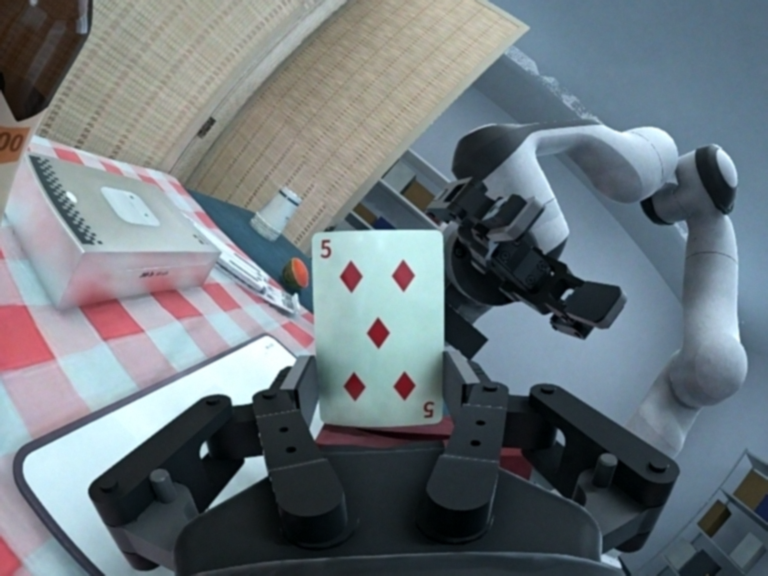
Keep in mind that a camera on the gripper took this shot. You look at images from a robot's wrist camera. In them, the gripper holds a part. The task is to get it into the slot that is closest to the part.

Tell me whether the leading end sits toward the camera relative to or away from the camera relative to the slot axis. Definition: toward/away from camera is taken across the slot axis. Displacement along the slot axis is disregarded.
toward
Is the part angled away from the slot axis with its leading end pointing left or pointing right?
right
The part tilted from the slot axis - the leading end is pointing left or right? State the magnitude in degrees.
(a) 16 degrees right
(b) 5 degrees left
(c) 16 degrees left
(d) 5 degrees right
d
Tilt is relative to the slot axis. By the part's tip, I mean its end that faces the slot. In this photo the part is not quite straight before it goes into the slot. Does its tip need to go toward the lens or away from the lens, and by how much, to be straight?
Toward the lens, 4°
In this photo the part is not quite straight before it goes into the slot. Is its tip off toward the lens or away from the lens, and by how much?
Away from the lens, 4°
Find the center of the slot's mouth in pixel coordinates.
(420, 436)
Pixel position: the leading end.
(380, 425)
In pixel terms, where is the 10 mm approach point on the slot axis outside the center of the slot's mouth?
(422, 417)
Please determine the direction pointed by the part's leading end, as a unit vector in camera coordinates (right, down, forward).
[0.02, 1.00, 0.05]
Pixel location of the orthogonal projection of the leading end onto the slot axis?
(421, 425)
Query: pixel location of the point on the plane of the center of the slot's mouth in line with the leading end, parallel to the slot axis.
(379, 436)
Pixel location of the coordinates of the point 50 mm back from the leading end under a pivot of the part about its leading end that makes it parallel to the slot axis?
(389, 316)
